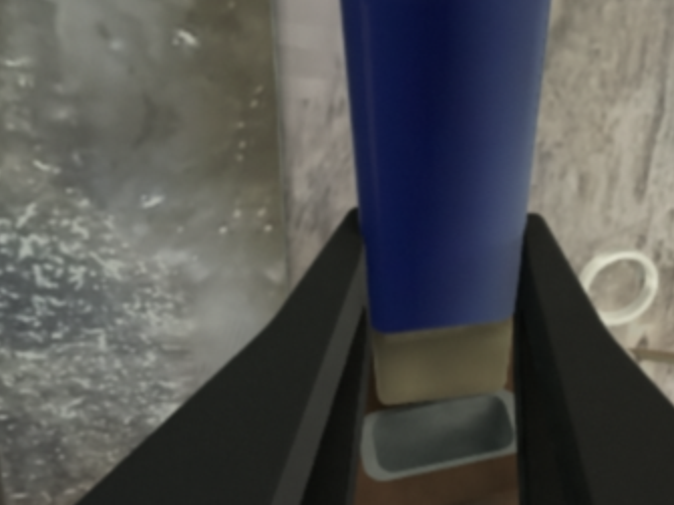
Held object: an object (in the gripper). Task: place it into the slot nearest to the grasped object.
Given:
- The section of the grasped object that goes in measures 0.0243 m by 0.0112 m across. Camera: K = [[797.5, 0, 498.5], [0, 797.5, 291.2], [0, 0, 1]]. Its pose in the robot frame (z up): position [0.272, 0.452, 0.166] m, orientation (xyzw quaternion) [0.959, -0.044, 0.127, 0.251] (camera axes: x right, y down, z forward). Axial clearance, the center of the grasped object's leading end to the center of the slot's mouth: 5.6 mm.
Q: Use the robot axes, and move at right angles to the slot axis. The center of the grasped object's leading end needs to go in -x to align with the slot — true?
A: yes

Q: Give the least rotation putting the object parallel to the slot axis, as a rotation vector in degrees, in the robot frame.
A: [1, 0, 1]

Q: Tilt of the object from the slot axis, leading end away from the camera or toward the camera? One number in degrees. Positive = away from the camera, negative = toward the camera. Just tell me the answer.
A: -1

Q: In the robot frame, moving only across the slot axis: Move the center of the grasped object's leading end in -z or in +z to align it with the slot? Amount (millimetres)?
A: 7.4 mm +z

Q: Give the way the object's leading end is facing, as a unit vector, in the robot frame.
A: [-0.01, -0.95, -0.31]

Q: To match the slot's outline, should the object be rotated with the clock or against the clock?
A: against

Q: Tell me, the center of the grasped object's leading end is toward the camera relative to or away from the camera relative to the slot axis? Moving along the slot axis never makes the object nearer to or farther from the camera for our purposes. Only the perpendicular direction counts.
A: away

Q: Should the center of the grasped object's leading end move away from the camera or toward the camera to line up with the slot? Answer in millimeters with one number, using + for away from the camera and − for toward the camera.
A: -7.8

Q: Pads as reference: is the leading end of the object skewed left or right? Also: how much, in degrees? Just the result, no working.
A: 0°

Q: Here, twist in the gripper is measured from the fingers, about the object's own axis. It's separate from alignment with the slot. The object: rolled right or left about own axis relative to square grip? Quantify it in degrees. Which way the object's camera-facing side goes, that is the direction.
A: 11° right
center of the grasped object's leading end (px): [439, 378]
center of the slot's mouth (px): [443, 431]
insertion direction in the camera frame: [-0.07, 0.67, 0.74]
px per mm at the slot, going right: 5.5
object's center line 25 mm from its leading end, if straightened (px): [441, 285]
